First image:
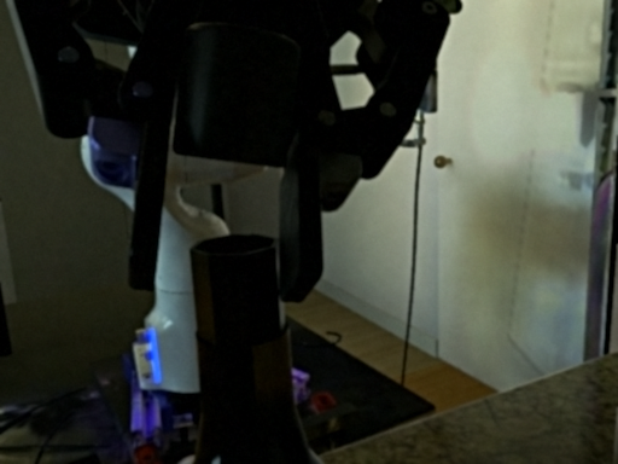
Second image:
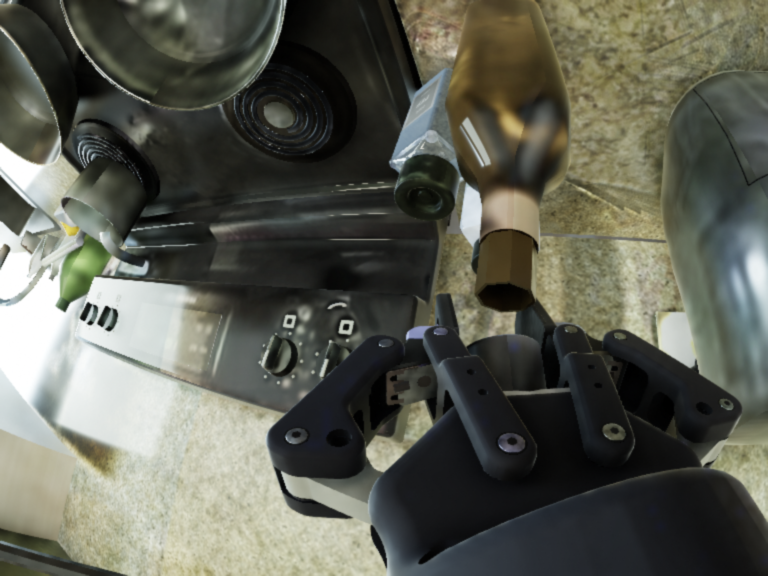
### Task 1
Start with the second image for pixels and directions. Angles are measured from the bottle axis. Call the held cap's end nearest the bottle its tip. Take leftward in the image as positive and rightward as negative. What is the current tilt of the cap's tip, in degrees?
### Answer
12°
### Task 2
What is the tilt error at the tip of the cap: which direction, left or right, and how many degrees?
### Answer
Left, 12°
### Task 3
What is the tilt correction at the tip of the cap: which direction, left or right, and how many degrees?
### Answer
Right, 12°
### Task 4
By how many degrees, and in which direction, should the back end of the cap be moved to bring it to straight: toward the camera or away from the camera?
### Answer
2°, away from the camera
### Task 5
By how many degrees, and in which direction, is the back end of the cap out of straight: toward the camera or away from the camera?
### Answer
2°, toward the camera
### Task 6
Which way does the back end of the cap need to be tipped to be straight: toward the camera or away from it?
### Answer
The back end needs to be tipped away from the camera.
